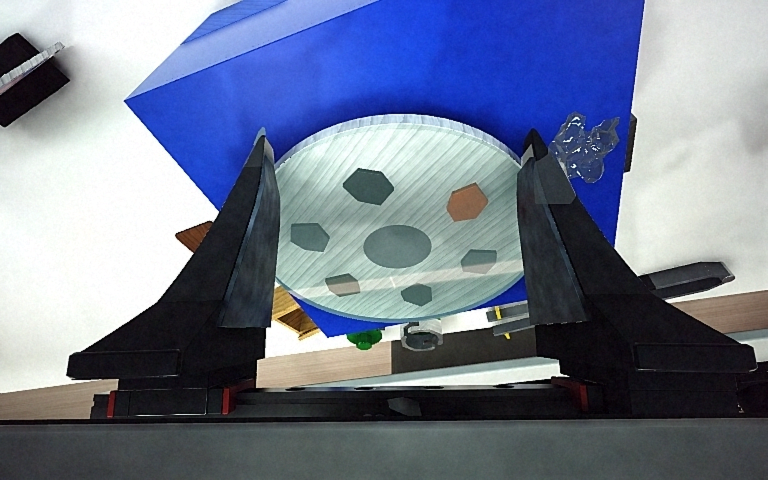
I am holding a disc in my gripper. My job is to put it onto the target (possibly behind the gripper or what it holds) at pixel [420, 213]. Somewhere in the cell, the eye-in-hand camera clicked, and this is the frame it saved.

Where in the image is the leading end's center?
(397, 237)
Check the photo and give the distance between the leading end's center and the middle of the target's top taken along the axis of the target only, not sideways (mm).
6.1 mm
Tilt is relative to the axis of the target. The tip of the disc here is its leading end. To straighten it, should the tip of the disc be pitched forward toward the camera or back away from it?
The tip should be pitched back away from the camera.
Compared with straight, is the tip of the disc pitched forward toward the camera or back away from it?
The tip is pitched forward toward the camera.
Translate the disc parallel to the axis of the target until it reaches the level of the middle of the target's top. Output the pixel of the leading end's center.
(396, 228)
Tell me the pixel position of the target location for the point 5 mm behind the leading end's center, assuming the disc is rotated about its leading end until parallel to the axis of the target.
(397, 245)
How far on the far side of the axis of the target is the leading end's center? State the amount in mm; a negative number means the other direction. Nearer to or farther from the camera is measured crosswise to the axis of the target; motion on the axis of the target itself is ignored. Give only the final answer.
8.2
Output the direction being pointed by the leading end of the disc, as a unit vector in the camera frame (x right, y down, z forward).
[0.00, -0.76, 0.66]
